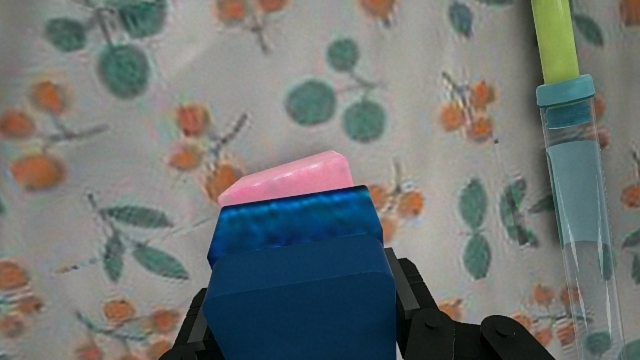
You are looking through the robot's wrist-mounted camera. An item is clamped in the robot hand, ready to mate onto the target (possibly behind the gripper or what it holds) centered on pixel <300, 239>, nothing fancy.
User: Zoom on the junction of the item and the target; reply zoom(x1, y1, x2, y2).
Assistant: zoom(160, 60, 460, 360)
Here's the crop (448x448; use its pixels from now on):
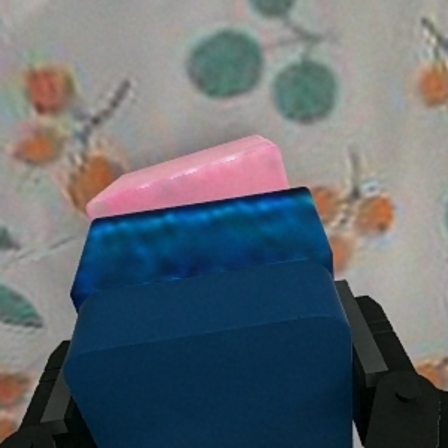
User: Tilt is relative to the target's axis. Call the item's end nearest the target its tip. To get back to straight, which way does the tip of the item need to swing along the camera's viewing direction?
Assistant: Away from the camera
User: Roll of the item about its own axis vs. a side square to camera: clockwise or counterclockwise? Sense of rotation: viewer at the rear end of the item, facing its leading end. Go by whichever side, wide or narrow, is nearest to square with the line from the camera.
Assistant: Counterclockwise
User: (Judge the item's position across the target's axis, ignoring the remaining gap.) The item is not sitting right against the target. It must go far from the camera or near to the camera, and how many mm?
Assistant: Far from the camera, by 1 mm.
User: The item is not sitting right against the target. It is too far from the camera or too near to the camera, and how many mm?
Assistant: Too near to the camera, by 1 mm.
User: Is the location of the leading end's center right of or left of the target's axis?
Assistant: Right
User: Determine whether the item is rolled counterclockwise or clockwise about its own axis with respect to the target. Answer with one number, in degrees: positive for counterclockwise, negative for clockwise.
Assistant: -8
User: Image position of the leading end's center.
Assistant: (216, 280)
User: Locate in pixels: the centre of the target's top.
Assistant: (209, 267)
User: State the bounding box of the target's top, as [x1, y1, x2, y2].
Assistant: [80, 144, 329, 383]
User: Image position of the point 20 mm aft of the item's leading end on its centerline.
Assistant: (219, 328)
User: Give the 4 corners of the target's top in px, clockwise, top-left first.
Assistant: (80, 204), (277, 144), (329, 326), (145, 383)
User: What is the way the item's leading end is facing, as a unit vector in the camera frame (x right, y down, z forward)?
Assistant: [-0.08, -0.50, 0.86]
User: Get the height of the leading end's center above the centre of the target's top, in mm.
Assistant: 15
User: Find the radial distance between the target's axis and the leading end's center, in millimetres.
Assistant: 2
